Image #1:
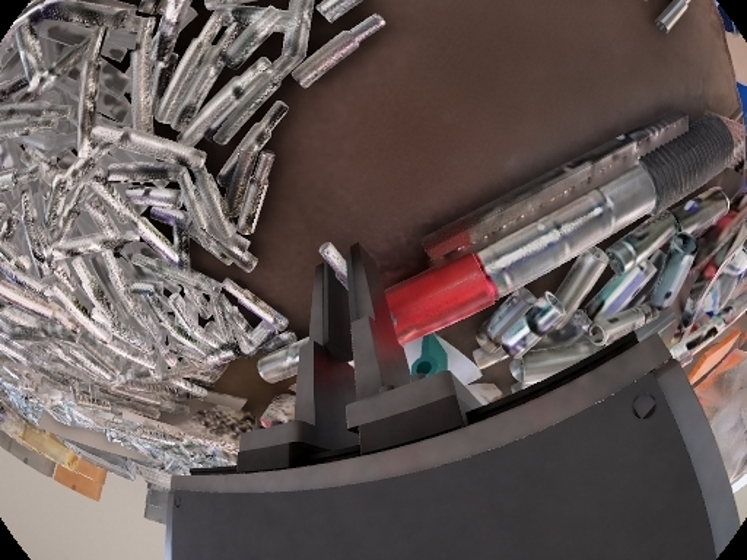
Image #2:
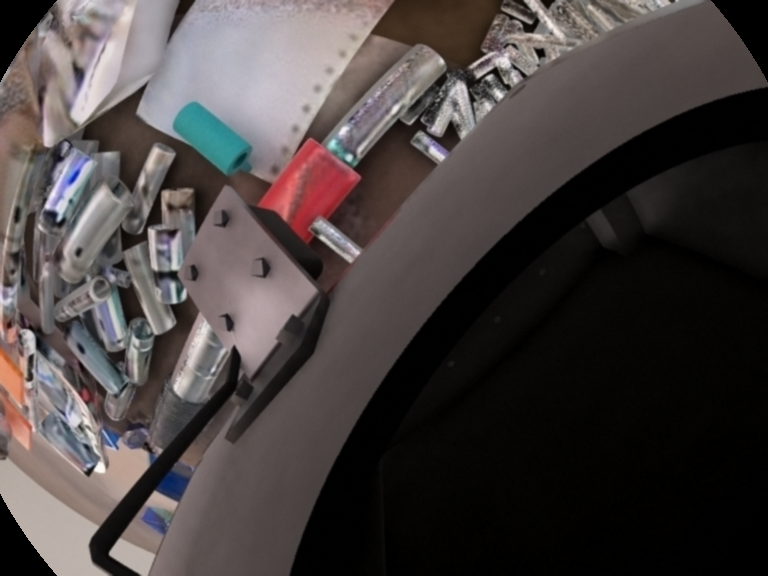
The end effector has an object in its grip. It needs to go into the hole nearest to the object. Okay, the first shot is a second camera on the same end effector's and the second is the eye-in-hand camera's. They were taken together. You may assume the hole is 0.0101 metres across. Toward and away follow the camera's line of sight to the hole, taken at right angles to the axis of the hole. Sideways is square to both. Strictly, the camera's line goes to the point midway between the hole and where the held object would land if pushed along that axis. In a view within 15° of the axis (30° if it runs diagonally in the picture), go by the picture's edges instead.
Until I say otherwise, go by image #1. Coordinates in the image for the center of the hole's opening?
(423, 368)
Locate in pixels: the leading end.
(389, 324)
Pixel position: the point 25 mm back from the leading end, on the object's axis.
(363, 293)
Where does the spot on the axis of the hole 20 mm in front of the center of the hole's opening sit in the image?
(410, 353)
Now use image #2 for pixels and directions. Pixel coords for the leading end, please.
(313, 222)
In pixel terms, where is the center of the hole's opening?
(239, 160)
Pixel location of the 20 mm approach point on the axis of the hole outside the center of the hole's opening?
(270, 186)
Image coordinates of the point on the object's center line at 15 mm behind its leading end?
(337, 241)
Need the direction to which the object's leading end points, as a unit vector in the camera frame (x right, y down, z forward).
[-0.73, -0.58, -0.35]
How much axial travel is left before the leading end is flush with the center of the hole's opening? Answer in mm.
46.8 mm
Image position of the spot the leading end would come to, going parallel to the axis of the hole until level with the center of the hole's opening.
(240, 161)
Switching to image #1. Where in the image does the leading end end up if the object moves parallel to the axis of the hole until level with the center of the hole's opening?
(423, 365)
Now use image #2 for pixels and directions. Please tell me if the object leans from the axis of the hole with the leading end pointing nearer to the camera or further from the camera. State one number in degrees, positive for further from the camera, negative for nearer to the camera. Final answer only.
-1
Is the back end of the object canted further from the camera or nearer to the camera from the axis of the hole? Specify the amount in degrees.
Further, 1°
